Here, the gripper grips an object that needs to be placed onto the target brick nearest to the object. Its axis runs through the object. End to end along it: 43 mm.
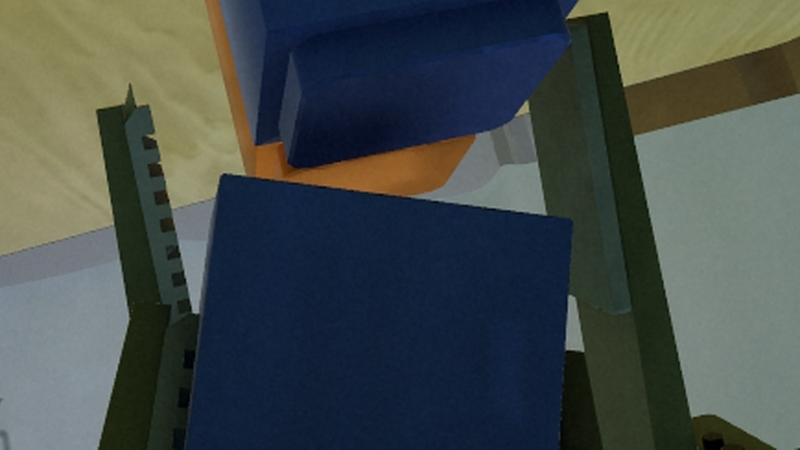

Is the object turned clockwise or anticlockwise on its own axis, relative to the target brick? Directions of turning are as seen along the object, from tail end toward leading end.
clockwise
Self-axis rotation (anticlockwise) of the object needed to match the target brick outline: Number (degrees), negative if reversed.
2
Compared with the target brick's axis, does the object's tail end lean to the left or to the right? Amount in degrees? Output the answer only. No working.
left, 20°
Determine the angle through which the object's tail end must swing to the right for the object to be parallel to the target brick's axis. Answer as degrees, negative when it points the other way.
20
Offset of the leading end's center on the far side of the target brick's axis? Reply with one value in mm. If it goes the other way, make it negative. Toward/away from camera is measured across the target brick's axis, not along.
1.4
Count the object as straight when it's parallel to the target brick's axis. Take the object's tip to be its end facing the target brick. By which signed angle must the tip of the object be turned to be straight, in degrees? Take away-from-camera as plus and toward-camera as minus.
+2°
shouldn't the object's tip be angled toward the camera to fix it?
no
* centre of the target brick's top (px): [420, 109]
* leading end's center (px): [370, 220]
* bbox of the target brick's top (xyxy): [284, 31, 585, 174]
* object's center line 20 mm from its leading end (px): [350, 418]
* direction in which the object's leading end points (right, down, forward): [0.10, -0.98, 0.18]
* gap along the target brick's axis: 9.5 mm
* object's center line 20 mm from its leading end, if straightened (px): [421, 412]
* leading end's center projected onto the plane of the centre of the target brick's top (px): [347, 134]
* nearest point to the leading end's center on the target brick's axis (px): [445, 196]
